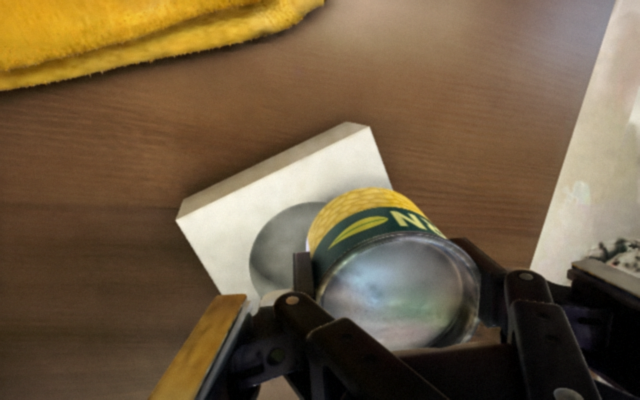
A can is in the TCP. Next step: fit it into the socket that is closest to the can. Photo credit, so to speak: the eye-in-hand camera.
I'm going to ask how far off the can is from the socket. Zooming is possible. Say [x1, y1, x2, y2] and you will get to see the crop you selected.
[220, 40, 580, 400]
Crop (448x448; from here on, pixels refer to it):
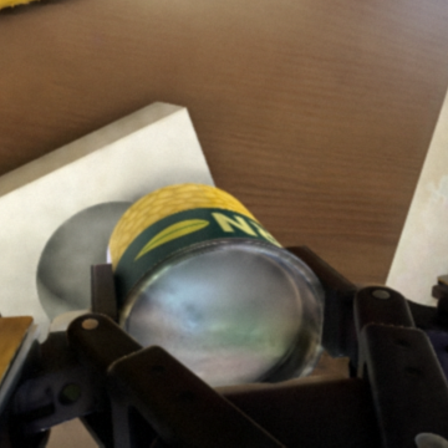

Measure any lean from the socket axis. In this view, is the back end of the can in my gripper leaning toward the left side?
Yes

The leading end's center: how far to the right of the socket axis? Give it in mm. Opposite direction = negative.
27.8

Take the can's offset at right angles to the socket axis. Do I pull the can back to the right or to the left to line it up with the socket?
left

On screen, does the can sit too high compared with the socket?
Yes

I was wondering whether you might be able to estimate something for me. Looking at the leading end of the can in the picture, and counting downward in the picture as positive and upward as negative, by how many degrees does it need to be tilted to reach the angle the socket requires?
+4°

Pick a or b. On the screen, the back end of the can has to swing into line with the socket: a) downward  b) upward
b

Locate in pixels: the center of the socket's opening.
[114, 275]

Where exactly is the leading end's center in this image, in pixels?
[183, 255]

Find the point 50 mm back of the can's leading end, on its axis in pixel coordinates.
[217, 328]

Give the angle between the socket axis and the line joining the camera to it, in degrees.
28°

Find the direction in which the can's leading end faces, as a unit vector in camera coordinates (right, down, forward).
[-0.09, -0.34, 0.94]
